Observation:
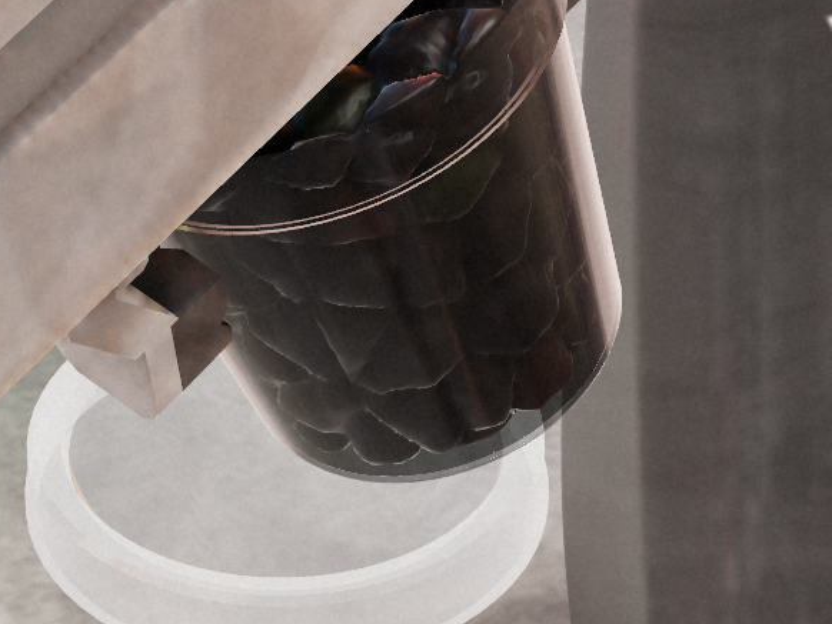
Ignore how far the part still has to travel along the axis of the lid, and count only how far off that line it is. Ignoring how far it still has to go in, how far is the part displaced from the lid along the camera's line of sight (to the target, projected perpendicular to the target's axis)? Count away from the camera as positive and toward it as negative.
+7.2 mm
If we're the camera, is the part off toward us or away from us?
away from us
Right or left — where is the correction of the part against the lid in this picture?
Left
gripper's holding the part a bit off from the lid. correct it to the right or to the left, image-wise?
to the left
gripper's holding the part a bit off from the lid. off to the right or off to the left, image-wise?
to the right
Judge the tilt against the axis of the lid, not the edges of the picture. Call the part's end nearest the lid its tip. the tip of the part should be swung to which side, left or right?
left
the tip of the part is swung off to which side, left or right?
right
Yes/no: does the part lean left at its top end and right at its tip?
yes
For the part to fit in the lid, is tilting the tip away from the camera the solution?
No
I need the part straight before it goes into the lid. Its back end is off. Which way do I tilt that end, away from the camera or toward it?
Away from the camera.
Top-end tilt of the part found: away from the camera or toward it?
The top end is tilted 7° toward the camera.
